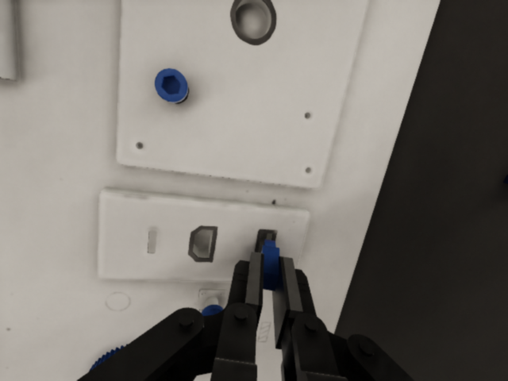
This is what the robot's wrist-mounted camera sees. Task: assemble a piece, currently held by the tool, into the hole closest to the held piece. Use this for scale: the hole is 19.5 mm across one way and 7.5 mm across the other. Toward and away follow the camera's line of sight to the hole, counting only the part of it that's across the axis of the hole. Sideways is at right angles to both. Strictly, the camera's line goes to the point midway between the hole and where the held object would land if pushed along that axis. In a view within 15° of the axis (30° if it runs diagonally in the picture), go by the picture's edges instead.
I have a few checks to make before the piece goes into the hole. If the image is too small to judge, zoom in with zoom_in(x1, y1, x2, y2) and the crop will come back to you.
zoom_in(230, 220, 330, 320)
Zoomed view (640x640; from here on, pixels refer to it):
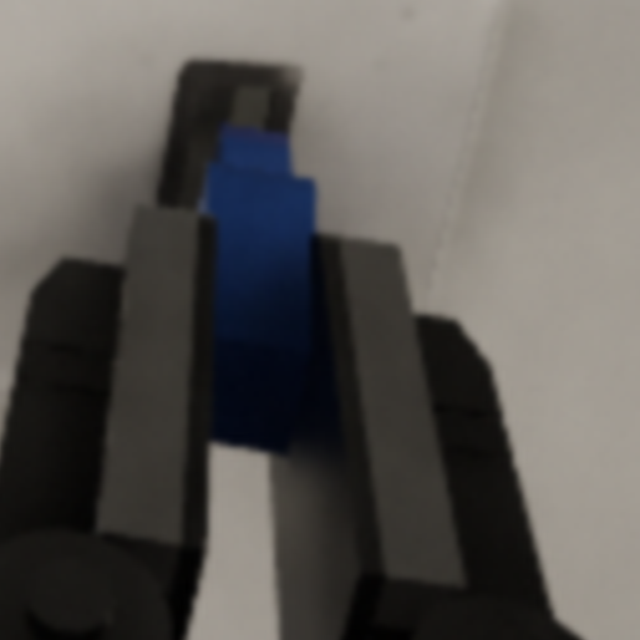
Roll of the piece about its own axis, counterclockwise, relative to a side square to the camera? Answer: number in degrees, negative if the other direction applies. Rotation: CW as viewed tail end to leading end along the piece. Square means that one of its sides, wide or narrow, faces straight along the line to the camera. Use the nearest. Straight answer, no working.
-13
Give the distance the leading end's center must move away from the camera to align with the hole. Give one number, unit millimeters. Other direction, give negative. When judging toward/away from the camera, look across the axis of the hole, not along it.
-2.1
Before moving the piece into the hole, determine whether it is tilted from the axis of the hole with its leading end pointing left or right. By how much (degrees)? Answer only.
12° right
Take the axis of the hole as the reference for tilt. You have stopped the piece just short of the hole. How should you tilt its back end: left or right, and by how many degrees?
Right, 12°
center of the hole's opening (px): (220, 177)
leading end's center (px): (236, 216)
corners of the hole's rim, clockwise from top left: (201, 81), (277, 87), (238, 268), (164, 265)
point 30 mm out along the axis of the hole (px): (313, 369)
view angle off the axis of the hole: 33°
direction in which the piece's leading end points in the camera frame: [0.02, -0.30, 0.96]
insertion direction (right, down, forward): [-0.20, -0.29, 0.94]
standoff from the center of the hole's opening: 3.9 mm
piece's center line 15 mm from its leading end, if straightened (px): (281, 308)
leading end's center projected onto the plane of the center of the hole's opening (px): (226, 194)
